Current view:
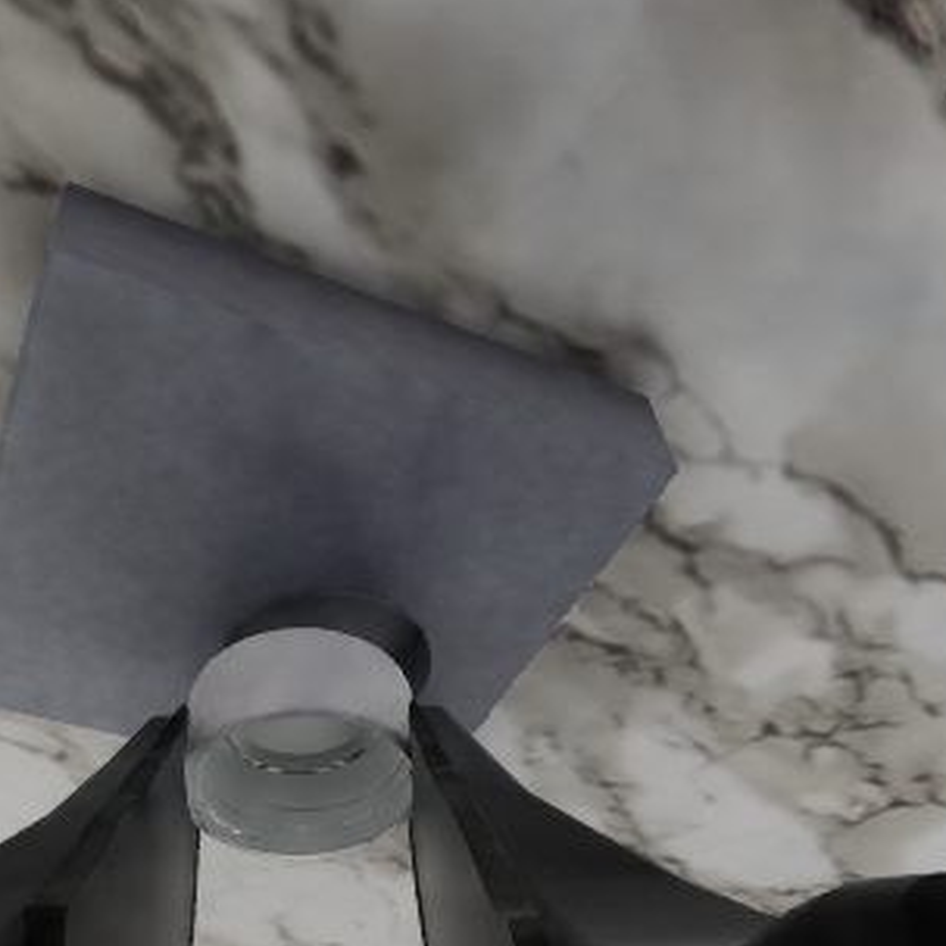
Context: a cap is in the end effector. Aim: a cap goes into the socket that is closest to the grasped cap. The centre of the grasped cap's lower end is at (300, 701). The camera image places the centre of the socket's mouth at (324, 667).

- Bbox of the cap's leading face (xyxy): [190, 622, 410, 769]
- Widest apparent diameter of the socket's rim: 214 px
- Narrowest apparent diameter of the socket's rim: 146 px
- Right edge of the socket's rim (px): (431, 664)
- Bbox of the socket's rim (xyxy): [217, 589, 431, 735]
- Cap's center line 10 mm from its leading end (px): (302, 759)
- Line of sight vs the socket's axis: 47 degrees
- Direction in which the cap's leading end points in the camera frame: [-0.05, -0.68, 0.73]
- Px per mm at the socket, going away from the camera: 4.6
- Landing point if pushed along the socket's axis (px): (299, 630)
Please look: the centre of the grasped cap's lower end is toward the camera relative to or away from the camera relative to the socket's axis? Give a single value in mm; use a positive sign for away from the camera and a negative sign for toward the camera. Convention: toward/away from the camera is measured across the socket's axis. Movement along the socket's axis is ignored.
-7.8
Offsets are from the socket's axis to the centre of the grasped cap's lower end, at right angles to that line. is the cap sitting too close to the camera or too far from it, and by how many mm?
too close to the camera, 7.8 mm
